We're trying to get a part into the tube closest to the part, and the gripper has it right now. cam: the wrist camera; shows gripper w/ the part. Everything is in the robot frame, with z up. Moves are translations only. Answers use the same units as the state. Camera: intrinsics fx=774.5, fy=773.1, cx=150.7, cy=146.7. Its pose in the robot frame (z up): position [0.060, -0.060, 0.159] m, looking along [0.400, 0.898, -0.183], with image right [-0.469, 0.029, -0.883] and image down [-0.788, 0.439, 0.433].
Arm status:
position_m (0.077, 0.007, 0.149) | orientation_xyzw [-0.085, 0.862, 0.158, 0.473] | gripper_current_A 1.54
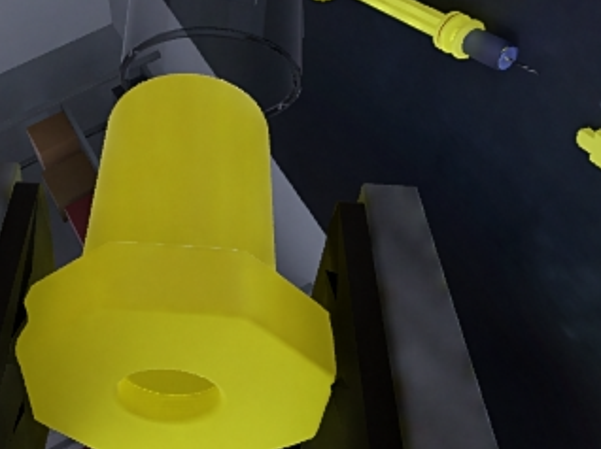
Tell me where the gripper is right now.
(0.077, 0.007, 0.149)

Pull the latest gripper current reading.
1.54 A

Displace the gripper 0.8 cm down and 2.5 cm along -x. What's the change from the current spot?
(-0.025, 0.000, -0.008)
